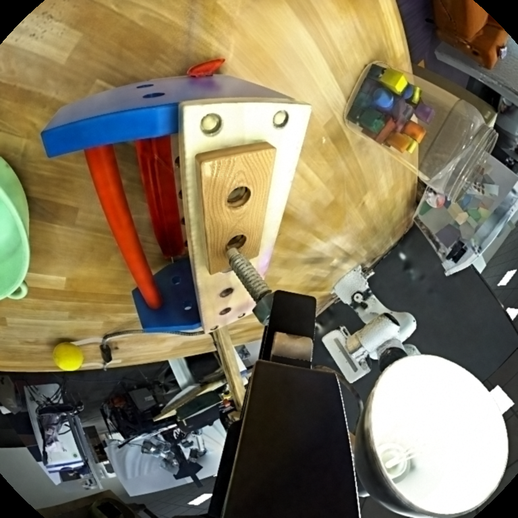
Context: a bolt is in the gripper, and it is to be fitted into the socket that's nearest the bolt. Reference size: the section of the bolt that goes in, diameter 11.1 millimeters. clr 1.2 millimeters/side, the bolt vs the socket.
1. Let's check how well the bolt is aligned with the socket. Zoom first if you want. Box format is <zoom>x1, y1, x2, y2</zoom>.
<zoom>180, 220, 280, 320</zoom>
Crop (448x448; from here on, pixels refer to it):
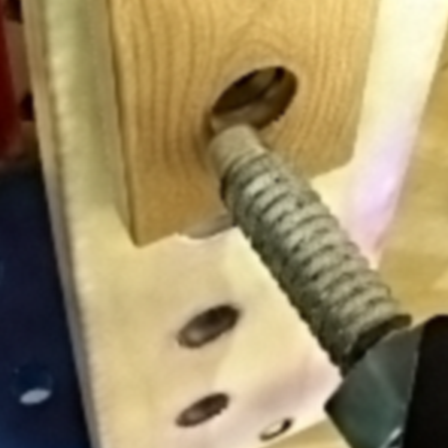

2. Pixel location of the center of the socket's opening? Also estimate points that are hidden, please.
(254, 103)

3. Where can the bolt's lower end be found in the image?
(229, 142)

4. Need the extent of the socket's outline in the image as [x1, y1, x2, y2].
[211, 68, 295, 137]

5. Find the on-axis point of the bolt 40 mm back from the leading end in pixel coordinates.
(385, 359)

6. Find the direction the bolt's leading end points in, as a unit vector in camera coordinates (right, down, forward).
[-0.53, -0.68, 0.50]

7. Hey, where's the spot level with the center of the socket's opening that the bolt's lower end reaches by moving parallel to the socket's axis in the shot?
(220, 128)

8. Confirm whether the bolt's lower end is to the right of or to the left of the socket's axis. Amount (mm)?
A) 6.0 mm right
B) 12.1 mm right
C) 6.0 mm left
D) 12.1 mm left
C

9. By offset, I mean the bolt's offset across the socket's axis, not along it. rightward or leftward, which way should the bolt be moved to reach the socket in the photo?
rightward

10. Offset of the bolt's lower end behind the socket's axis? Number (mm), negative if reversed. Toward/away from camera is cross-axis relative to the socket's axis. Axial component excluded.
0.5

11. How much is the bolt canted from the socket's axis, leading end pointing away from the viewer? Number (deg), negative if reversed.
2

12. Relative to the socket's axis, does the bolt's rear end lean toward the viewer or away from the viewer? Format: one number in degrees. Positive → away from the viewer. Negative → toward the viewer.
-2

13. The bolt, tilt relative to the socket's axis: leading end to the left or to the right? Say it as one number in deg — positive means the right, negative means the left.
-2

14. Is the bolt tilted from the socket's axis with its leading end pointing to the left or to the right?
left

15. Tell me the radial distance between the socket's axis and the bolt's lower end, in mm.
6.0 mm
